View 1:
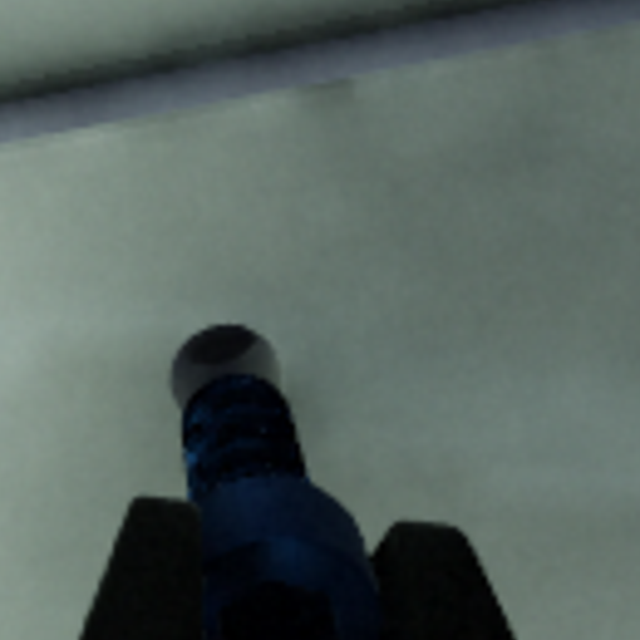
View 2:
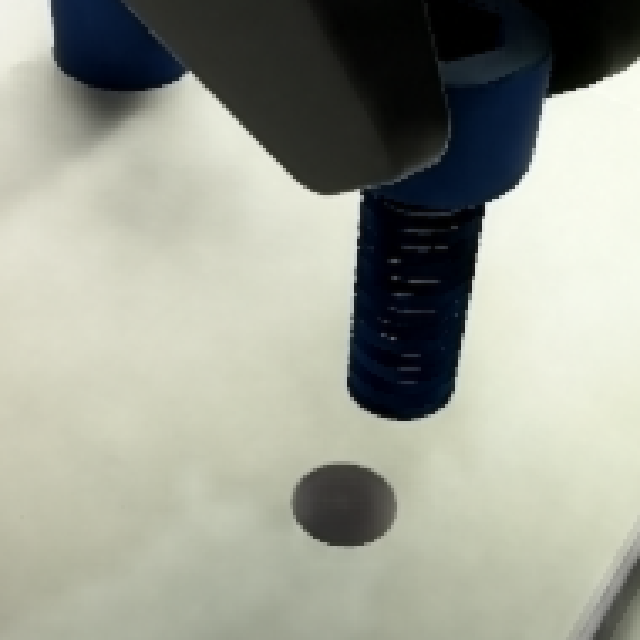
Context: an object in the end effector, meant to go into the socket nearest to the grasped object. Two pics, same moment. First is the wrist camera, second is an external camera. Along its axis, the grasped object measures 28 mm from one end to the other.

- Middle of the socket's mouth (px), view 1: (226, 377)
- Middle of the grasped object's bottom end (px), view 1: (235, 421)
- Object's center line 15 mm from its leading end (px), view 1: (255, 522)
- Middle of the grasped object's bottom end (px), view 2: (400, 385)
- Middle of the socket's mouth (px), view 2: (344, 503)
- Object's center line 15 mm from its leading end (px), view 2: (421, 220)
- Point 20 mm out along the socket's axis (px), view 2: (364, 334)
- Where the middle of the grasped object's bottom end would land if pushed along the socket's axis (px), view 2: (379, 519)
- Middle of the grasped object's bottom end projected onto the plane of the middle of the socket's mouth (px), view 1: (216, 339)
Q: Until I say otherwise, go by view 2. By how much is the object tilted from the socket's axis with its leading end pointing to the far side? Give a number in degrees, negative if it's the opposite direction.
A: -1
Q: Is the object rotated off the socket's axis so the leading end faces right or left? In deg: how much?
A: Right, 1°
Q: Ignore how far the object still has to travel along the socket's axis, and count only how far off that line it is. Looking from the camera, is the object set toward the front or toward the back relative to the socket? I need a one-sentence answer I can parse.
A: It is set toward the front.
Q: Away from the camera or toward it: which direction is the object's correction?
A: Away from the camera.
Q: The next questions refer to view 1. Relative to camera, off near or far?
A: Near
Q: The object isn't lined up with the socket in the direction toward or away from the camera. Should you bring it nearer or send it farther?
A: Farther
